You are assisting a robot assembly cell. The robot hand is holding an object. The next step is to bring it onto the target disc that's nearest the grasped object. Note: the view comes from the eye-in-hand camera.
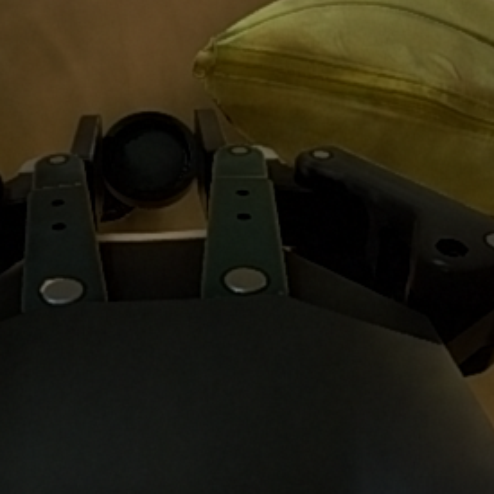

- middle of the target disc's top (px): (102, 179)
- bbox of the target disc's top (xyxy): [60, 137, 145, 222]
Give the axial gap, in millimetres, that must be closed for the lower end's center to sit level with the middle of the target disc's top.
Hard to tell from nearly end-on: about 10 to 31 mm. A look from the side would settle it.
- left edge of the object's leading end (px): (100, 164)
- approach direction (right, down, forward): [-0.04, 0.16, 0.99]
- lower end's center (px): (149, 164)
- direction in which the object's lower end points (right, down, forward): [-0.02, 0.49, 0.87]
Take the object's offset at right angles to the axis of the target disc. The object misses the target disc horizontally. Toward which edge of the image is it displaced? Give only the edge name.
right
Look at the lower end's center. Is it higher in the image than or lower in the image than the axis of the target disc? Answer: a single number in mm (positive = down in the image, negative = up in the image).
-2.6
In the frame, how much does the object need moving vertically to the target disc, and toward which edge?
2.6 mm, toward the bottom edge
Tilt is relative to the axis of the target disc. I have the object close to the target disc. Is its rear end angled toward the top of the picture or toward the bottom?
Top
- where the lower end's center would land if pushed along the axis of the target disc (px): (147, 172)
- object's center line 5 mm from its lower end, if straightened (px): (149, 162)
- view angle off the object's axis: 26°
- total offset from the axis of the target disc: 16.6 mm
